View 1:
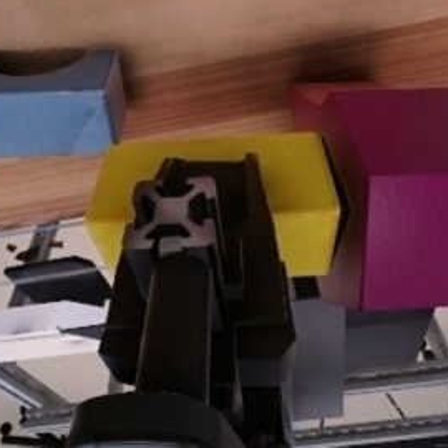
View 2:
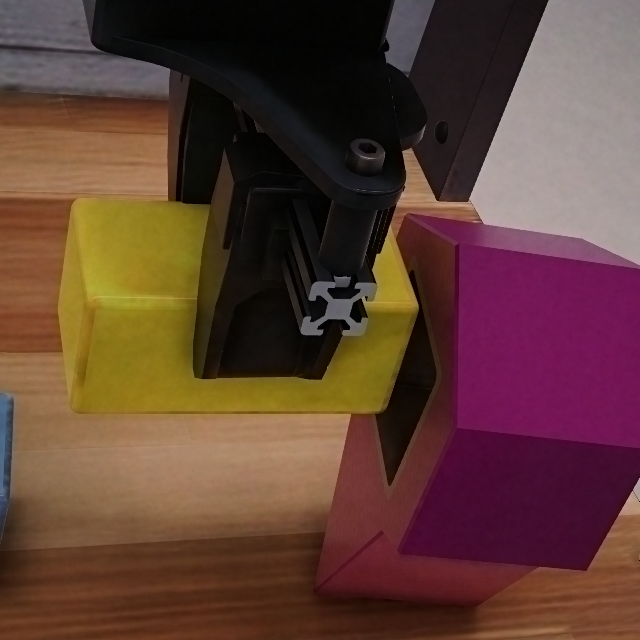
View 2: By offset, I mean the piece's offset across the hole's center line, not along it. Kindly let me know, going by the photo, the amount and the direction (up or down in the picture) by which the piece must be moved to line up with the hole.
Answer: Down, 12.2 mm
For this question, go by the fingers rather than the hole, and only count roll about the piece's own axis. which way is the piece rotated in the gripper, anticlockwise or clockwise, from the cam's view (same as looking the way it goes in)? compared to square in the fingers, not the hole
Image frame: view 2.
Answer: clockwise
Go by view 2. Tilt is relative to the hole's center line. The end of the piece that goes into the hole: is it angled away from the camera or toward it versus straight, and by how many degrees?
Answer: Away from the camera, 2°
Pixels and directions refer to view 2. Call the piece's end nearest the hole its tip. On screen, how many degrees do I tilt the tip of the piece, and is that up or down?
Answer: 6°, down
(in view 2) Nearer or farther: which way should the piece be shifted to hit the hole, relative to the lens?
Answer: Nearer
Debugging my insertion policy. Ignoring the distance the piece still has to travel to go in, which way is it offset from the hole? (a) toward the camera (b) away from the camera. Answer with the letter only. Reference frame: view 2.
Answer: b
